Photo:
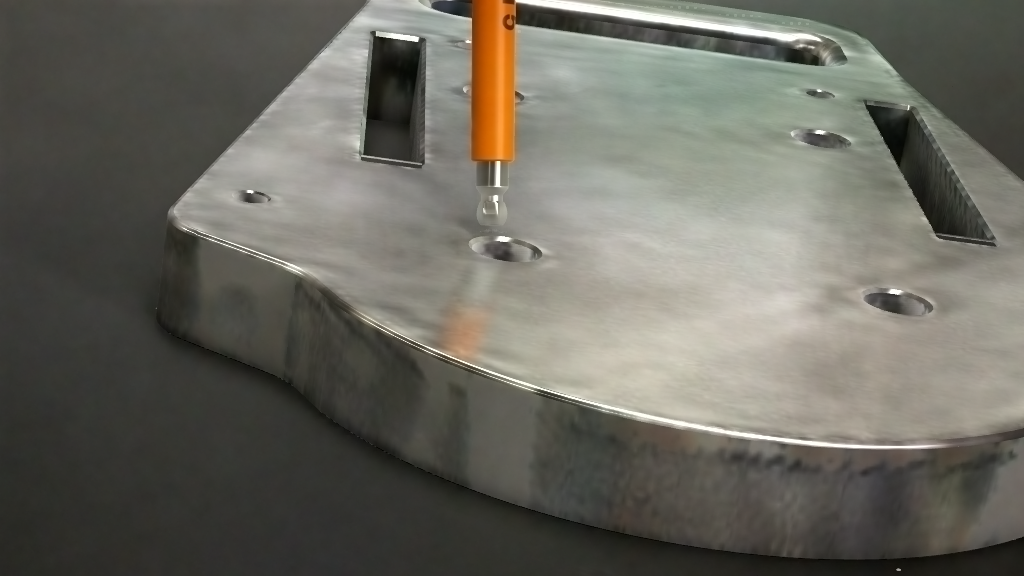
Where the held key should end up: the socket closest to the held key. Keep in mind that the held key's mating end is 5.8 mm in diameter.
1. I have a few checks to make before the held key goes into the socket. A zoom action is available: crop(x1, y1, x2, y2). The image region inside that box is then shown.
crop(340, 120, 600, 380)
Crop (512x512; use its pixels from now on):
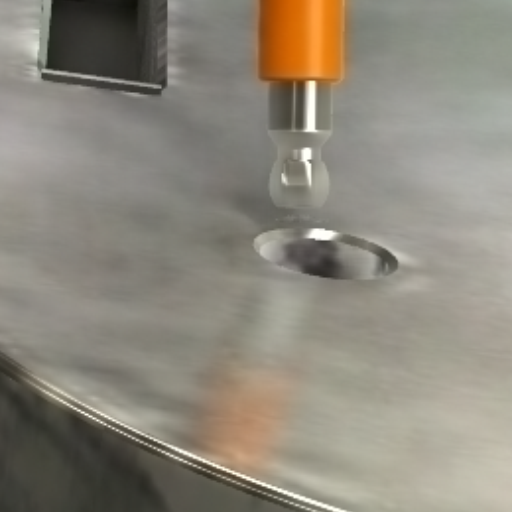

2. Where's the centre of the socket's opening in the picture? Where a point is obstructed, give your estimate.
(325, 254)

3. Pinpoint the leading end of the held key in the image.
(299, 207)

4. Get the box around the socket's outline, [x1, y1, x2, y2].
[260, 230, 391, 277]

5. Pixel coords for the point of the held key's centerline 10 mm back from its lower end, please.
(299, 96)

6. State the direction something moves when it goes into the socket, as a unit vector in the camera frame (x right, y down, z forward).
[-0.15, 0.93, 0.33]

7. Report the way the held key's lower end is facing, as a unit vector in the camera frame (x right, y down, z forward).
[-0.01, 1.00, 0.00]

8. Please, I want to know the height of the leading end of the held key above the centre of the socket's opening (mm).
2.9

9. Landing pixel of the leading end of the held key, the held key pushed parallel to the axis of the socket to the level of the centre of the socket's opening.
(294, 237)

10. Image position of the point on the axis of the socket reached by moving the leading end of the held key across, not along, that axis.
(330, 223)

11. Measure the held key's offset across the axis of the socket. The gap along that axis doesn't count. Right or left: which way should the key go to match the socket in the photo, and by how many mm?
Right, 3.0 mm

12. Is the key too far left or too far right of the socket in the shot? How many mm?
Left, 3.0 mm

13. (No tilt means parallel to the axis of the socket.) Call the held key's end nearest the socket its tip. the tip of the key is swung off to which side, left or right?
right

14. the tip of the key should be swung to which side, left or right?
left

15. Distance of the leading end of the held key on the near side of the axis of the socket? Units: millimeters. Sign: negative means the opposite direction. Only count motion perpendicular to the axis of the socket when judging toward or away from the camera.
-3.1

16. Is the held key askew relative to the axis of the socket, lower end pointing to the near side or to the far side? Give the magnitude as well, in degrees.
19.5° to the near side

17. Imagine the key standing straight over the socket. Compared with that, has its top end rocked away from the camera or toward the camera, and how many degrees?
Away from the camera, 19.5 degrees.

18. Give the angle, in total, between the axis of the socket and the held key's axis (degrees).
21.2
